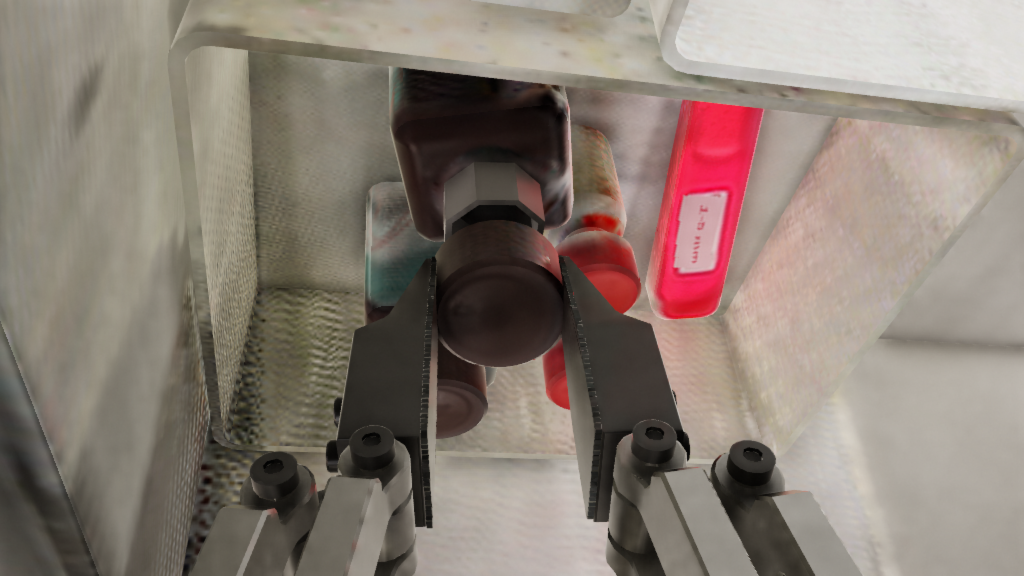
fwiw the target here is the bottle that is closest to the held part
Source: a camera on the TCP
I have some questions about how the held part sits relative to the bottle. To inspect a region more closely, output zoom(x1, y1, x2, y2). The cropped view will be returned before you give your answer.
zoom(360, 180, 560, 380)
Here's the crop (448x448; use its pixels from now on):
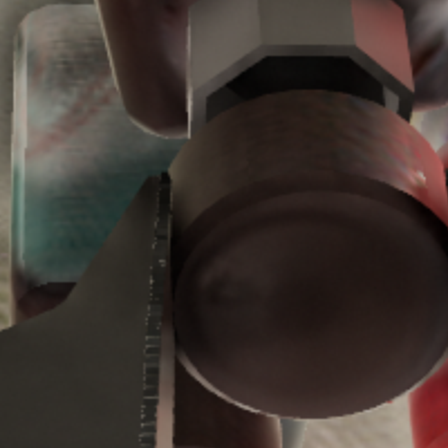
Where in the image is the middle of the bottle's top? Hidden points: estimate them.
[301, 125]
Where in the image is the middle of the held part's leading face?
[305, 211]
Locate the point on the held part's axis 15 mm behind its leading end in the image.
[312, 309]
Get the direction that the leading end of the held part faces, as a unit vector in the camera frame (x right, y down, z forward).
[-0.06, -0.58, 0.81]
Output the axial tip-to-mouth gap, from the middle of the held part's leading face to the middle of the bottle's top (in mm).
9.0 mm
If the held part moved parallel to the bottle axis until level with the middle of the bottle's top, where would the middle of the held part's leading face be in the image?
[299, 141]
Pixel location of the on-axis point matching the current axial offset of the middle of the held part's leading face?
[307, 195]
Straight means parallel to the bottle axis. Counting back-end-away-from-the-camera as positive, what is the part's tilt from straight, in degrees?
-13.8 degrees
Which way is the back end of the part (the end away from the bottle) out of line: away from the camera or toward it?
Toward it
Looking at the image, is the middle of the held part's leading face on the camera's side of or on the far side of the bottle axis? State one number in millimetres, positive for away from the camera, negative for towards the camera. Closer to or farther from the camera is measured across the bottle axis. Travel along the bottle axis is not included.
2.2
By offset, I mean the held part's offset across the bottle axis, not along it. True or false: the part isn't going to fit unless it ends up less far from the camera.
True
